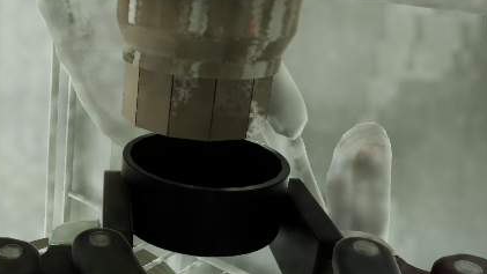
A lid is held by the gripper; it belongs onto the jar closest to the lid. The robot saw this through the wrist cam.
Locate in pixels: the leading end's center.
(204, 156)
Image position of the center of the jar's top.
(192, 117)
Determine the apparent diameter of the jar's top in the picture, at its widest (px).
142 px
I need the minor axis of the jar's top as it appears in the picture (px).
41 px
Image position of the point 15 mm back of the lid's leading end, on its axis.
(199, 205)
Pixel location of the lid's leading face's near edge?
(201, 190)
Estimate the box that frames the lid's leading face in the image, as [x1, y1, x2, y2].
[122, 129, 290, 191]
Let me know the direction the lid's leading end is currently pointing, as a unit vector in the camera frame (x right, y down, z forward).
[0.03, -0.93, -0.36]
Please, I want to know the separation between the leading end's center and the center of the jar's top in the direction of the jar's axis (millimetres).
8.8 mm
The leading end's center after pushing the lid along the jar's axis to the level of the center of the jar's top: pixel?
(208, 125)
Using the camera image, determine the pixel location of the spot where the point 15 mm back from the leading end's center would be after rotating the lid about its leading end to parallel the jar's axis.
(198, 205)
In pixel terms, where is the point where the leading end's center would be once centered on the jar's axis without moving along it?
(189, 147)
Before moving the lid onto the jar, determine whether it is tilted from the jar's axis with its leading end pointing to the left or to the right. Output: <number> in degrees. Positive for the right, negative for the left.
-1
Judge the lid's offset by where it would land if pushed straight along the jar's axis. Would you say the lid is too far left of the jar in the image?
No
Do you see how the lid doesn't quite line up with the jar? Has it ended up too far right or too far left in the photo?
It's ended up too far right.
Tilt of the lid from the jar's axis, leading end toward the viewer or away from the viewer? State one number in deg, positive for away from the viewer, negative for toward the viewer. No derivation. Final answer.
-1
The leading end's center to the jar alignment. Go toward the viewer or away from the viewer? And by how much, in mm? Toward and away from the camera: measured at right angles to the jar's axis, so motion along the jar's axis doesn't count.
Away, 5.3 mm
